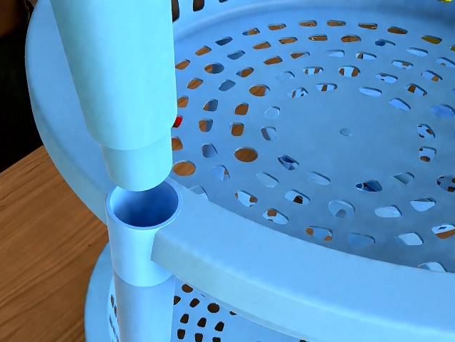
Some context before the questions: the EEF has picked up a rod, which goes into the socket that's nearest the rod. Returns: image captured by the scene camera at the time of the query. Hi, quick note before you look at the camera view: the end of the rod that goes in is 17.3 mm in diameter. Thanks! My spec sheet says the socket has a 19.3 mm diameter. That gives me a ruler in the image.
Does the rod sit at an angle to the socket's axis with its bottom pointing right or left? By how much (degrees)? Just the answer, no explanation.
Right, 6°
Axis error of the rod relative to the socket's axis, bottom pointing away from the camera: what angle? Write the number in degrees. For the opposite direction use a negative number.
+7
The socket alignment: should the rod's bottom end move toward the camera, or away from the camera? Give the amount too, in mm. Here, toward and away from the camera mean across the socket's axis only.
Away, 2.6 mm
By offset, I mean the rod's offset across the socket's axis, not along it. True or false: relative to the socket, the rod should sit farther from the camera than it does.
True
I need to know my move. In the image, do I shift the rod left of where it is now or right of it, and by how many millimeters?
Right of it, 1.0 mm
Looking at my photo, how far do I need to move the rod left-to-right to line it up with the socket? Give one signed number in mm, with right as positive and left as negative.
+1.0 mm
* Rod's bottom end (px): (139, 165)
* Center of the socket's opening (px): (143, 200)
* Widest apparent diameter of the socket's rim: 67 px
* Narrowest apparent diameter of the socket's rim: 49 px
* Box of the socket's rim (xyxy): [110, 177, 177, 226]
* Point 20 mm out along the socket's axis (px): (143, 147)
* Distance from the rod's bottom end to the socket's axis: 2.8 mm
